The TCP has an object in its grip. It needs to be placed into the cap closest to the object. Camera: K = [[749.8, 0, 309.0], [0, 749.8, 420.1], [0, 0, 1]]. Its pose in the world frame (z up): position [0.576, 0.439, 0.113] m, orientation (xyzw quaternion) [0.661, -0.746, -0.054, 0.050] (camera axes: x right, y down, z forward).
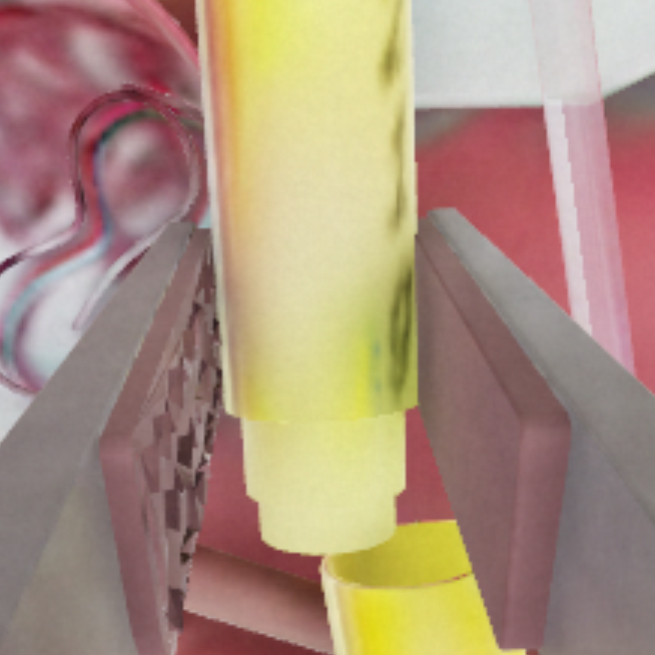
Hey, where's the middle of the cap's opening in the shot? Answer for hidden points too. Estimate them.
x=414, y=552

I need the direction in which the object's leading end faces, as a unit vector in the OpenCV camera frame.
[0.05, 0.98, 0.19]

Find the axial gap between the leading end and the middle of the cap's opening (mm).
5 mm

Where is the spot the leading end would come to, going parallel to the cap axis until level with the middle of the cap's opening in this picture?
x=334, y=563

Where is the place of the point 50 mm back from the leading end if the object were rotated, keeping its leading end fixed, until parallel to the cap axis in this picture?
x=256, y=125

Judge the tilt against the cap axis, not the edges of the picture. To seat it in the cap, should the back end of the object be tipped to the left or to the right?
left

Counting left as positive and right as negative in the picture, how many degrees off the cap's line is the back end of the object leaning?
-7°

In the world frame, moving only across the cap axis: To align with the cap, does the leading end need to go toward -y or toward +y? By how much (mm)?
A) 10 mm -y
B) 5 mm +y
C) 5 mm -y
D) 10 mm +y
A

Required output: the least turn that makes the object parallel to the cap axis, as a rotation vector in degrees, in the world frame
[0, 1, 7]

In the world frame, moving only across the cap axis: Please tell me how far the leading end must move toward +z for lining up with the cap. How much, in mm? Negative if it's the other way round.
1

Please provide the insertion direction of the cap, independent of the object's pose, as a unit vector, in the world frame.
[-1.00, -0.05, -0.02]
